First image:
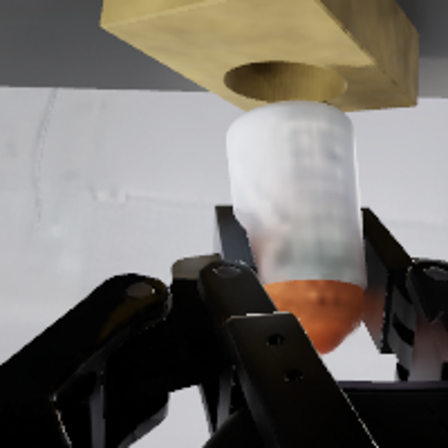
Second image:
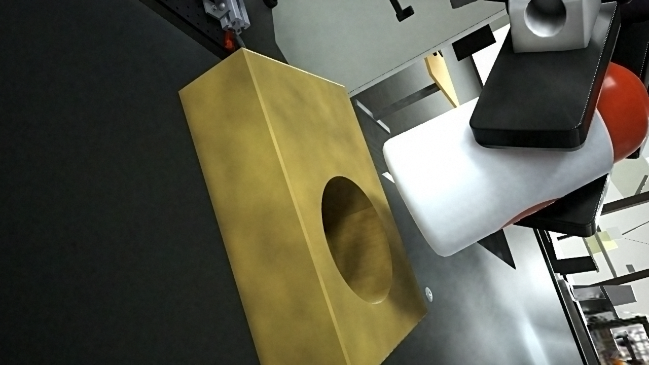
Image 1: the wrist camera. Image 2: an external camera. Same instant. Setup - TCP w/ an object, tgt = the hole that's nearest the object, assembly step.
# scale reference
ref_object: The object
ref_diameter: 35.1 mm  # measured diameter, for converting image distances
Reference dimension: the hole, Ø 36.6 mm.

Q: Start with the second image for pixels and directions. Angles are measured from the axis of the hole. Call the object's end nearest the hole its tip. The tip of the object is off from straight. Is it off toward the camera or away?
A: toward
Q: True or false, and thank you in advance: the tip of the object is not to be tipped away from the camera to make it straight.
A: False
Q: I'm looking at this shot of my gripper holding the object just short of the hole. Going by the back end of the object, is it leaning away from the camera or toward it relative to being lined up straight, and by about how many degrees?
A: Away from the camera, 13.2°
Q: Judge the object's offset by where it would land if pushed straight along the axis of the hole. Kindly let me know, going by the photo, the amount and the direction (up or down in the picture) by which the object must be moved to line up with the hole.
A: Down, 4.7 mm
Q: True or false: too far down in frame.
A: False
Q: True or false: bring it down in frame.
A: True
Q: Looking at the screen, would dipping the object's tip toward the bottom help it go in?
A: No
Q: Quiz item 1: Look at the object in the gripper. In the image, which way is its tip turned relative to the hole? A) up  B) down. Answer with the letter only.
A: B
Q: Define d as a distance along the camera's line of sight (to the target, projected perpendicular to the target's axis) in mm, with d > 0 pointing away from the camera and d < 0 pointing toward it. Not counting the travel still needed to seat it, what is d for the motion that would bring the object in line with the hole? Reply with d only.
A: -5.2
